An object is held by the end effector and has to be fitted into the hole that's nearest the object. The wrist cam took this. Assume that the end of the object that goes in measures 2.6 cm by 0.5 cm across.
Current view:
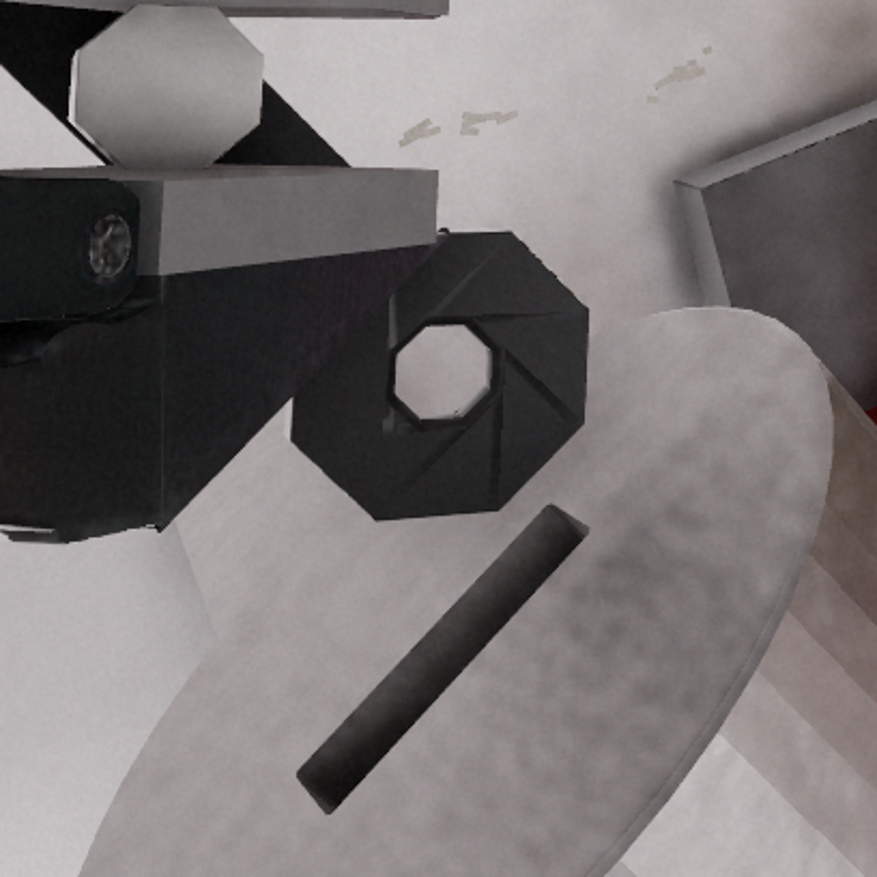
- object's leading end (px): (537, 463)
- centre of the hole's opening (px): (445, 649)
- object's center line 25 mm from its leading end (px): (349, 281)
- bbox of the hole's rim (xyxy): [293, 501, 592, 817]
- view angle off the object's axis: 74 degrees
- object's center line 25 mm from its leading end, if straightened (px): (361, 286)
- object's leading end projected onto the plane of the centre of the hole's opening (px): (576, 503)
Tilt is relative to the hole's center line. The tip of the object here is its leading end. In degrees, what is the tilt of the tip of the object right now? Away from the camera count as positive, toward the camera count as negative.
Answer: -11°
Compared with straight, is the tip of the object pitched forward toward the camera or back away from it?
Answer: The tip is pitched forward toward the camera.
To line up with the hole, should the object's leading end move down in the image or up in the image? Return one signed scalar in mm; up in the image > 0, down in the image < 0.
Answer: -16.8
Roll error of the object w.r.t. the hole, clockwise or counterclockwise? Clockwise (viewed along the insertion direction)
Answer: clockwise
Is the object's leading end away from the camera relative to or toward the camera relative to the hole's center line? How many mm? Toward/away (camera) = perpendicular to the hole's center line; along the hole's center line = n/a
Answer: 1.7 mm away
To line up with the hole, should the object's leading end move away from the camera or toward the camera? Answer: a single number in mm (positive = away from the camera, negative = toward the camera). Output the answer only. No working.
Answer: -1.7
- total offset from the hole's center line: 16.9 mm
